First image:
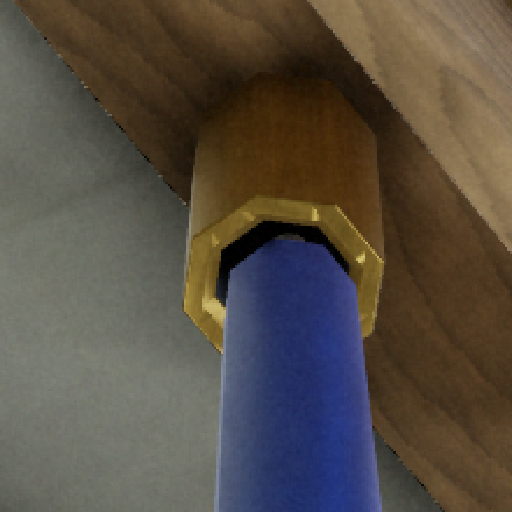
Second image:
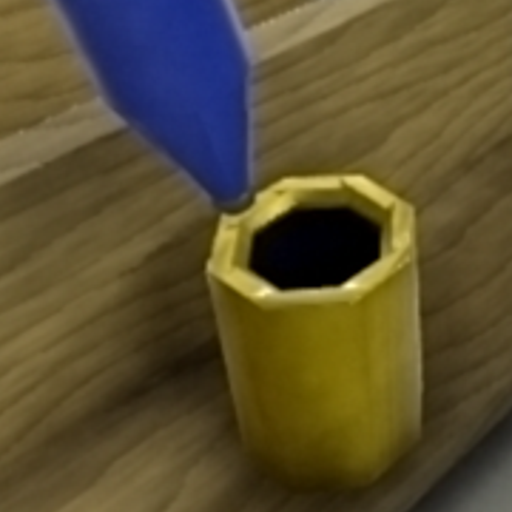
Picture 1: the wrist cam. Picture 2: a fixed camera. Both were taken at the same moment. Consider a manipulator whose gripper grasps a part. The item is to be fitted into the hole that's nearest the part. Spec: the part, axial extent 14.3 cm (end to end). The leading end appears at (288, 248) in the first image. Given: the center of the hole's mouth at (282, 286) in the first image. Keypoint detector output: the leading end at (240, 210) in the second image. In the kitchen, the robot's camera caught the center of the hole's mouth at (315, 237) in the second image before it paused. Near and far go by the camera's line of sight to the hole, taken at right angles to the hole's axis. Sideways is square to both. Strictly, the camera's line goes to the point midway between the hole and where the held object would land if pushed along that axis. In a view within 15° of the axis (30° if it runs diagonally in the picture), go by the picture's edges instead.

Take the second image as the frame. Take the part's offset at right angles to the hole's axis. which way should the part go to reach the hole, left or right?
right

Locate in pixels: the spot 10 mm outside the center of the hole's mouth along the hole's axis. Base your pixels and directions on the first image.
(282, 342)

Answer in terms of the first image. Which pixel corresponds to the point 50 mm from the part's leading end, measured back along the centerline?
(294, 466)

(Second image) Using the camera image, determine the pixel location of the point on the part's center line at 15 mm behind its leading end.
(179, 76)

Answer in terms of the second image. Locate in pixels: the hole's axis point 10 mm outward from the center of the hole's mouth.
(306, 154)

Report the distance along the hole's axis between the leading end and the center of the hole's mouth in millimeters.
4 mm

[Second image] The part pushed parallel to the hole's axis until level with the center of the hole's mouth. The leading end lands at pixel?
(246, 243)

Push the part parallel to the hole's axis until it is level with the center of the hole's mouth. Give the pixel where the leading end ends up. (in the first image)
(288, 227)

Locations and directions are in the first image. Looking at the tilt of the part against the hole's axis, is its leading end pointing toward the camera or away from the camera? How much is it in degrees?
Away, 10 degrees
